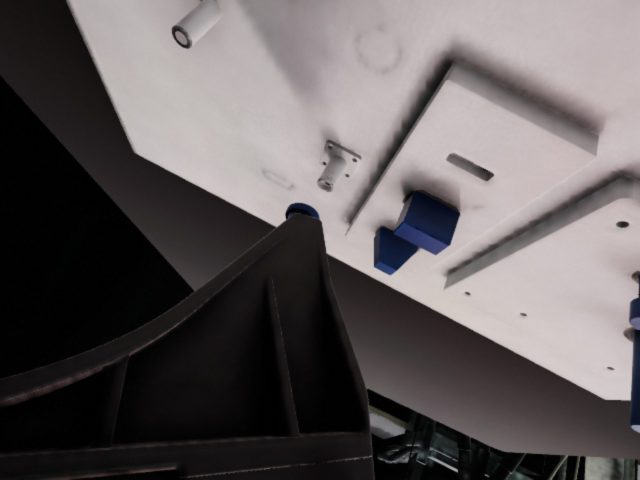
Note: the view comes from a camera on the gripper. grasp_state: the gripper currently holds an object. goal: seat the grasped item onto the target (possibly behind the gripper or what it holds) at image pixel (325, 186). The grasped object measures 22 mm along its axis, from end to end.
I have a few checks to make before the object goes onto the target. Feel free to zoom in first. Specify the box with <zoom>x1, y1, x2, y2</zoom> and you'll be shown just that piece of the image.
<zoom>260, 140, 360, 240</zoom>
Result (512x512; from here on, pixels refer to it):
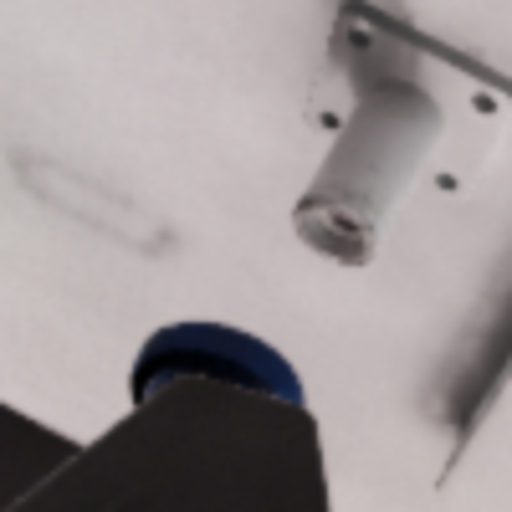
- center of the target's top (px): x=334, y=235
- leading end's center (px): x=223, y=379
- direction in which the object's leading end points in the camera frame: [0.26, -0.77, 0.58]

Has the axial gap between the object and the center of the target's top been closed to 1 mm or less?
no
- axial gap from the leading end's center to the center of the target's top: 18 mm
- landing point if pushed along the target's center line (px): x=316, y=216

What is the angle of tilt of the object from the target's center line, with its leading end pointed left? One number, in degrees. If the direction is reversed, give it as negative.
7

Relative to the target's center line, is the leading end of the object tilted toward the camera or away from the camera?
away

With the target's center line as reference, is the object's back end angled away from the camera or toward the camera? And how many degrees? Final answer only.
toward, 10°

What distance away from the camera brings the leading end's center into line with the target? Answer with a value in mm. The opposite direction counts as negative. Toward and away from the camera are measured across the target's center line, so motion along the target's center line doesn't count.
1
